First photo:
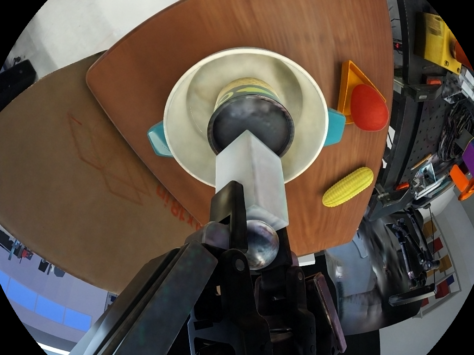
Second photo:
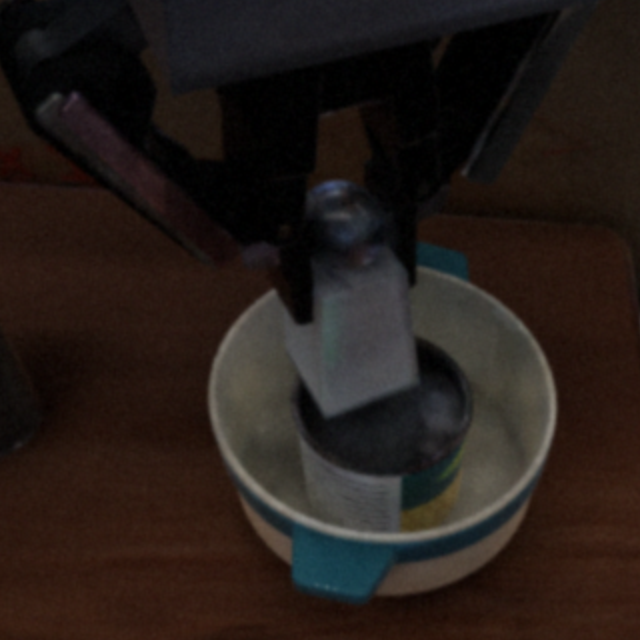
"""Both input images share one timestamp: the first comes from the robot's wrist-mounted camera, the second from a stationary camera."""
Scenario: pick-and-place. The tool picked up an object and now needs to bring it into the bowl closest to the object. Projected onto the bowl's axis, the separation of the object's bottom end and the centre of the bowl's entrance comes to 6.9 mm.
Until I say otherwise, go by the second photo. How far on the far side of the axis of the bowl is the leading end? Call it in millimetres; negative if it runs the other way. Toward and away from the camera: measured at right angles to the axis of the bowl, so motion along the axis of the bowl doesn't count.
3.6
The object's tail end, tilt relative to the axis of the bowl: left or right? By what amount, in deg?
left, 1°
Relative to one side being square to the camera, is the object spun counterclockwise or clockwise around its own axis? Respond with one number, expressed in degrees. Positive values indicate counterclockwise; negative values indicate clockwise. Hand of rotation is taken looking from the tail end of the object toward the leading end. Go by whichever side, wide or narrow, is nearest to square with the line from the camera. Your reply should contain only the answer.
22
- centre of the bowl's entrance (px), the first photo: (247, 137)
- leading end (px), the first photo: (248, 157)
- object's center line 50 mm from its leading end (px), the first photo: (252, 215)
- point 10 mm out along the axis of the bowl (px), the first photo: (247, 145)
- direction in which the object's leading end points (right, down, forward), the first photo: [0.01, -0.72, 0.69]
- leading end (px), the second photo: (353, 369)
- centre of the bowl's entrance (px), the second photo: (389, 389)
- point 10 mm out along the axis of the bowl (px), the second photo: (389, 372)
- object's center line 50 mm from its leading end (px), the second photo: (345, 269)
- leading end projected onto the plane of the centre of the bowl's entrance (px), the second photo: (353, 380)
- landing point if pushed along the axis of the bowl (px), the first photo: (248, 151)
